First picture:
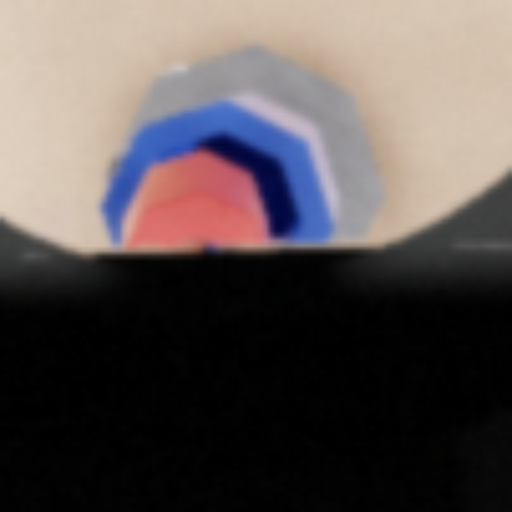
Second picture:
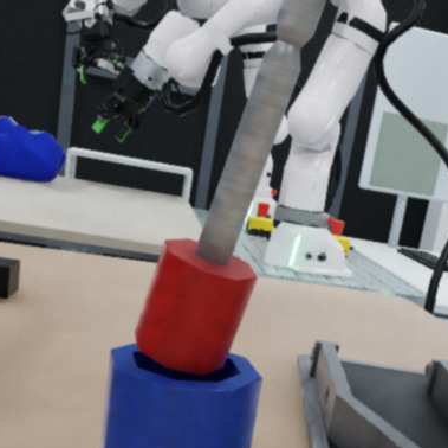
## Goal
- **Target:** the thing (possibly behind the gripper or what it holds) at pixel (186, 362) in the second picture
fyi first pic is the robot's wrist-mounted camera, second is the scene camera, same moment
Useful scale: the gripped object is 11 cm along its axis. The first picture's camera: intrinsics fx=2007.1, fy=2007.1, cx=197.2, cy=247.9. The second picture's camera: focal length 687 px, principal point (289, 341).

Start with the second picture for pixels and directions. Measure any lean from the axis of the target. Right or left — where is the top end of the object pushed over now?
It is pushed over to the right.
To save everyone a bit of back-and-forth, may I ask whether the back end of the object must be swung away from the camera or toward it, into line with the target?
Away
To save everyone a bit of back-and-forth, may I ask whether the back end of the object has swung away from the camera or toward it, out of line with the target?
Toward
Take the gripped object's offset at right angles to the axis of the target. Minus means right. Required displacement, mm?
-2.0 mm
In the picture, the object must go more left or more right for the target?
More right
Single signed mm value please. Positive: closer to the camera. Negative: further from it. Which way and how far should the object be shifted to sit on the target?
-1.6
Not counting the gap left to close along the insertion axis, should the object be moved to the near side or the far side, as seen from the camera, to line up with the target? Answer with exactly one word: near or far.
far
